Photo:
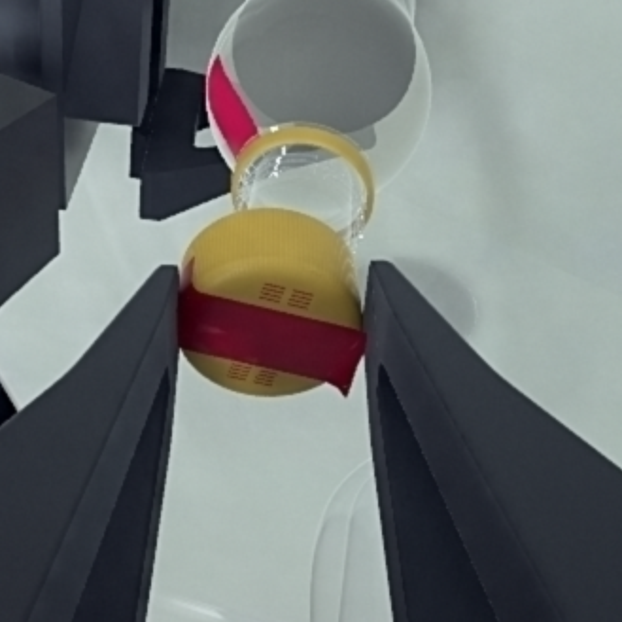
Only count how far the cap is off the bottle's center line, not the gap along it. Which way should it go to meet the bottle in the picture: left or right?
Right

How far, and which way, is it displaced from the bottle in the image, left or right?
4 mm left

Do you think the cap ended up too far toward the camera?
Yes

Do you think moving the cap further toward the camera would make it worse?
Yes

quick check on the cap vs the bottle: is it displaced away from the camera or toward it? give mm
toward the camera, 8 mm

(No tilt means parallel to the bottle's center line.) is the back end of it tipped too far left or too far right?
right

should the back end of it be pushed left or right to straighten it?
left

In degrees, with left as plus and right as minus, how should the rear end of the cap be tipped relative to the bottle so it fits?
+8°
